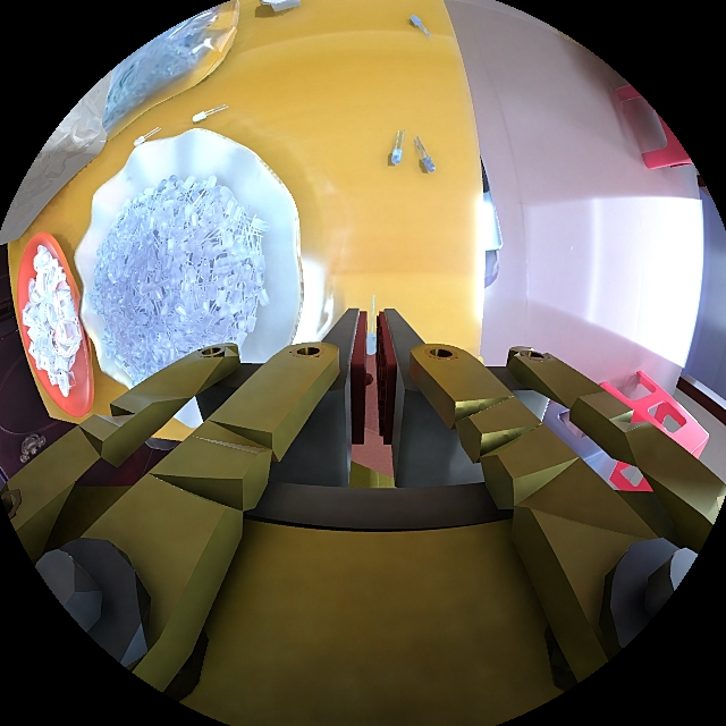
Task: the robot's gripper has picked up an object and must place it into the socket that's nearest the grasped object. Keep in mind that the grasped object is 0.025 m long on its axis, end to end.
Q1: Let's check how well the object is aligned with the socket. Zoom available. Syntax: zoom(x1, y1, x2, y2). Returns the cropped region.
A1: zoom(280, 270, 440, 430)
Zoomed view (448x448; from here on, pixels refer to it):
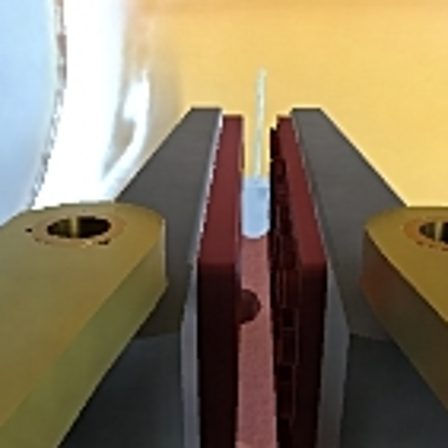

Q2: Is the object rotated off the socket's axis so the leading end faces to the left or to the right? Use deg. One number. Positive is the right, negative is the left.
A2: +1

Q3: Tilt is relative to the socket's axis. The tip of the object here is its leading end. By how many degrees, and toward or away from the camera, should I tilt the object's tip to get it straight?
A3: 24 degrees, away from the camera.

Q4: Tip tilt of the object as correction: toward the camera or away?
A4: As correction, the tip should be tilted 24° away from the camera.

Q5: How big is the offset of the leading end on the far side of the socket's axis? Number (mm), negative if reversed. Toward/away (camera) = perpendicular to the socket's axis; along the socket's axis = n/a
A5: +4

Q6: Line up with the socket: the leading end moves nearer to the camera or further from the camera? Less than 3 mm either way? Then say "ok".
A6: Nearer
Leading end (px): [253, 236]
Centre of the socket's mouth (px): [236, 305]
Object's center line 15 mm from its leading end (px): [257, 138]
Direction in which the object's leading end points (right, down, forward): [-0.03, 0.92, 0.39]
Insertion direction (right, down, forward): [-0.04, 0.68, 0.73]
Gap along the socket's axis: 11 mm
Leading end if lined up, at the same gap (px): [239, 255]
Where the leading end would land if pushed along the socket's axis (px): [249, 286]
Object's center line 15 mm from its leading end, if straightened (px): [259, 158]
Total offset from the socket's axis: 5 mm
